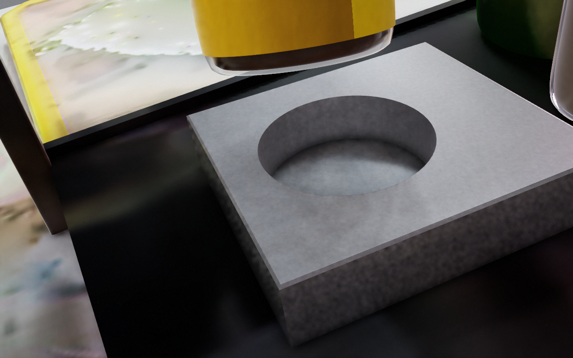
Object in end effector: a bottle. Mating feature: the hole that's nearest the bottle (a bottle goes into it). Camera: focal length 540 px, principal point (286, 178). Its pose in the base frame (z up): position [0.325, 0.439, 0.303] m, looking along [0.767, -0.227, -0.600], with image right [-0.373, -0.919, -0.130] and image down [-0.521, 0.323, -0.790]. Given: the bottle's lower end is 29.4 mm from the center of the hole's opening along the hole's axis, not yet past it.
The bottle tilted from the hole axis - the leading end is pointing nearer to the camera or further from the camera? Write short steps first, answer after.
Leading end at (300, 57)
10 mm back along its center line: (295, 20)
If it were straight, that would be at (296, 23)
The difference has a component of 4.0 px further from the camera
At about 1.38 px/mm, that's 4.0 / 1.38 = 2.9 mm
Its tail end leans asin(2.9 / 10) = 17° that way, so its leading end points nearer to the camera
Answer: nearer
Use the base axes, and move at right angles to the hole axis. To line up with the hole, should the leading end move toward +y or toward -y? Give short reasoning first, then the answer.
Move to the right ≈ 10.5 mm, along [-0.38, -0.92, 0.00]
Move further from the camera ≈ 1.2 mm, along [0.92, -0.38, 0.00]
y: 10.5 × -0.92 + 1.2 × -0.38 = -10.1 mm
Answer: -y
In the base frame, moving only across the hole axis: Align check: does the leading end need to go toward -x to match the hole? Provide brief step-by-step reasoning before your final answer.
Move to the right ≈ 10.5 mm, along [-0.38, -0.92, 0.00]
Move further from the camera ≈ 1.2 mm, along [0.92, -0.38, 0.00]
x: 10.5 × -0.38 + 1.2 × 0.92 = -2.9 mm
Answer: yes
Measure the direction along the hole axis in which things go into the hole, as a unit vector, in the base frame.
[0.00, 0.00, -1.00]
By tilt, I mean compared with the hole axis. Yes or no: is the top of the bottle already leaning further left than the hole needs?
yes
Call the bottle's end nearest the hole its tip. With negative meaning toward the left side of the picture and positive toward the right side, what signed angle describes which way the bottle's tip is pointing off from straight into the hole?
+2°
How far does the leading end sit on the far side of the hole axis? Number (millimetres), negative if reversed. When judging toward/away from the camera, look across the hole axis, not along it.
-1.2
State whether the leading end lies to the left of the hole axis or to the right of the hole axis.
left
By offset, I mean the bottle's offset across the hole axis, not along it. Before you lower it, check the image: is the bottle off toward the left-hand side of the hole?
Yes
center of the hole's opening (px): (344, 139)
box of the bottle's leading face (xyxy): [211, 40, 391, 78]
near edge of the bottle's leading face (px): (297, 72)
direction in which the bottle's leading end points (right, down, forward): [0.15, 0.93, 0.34]
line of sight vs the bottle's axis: 82°
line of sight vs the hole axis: 57°
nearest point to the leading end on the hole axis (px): (338, 51)
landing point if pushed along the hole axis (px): (311, 144)
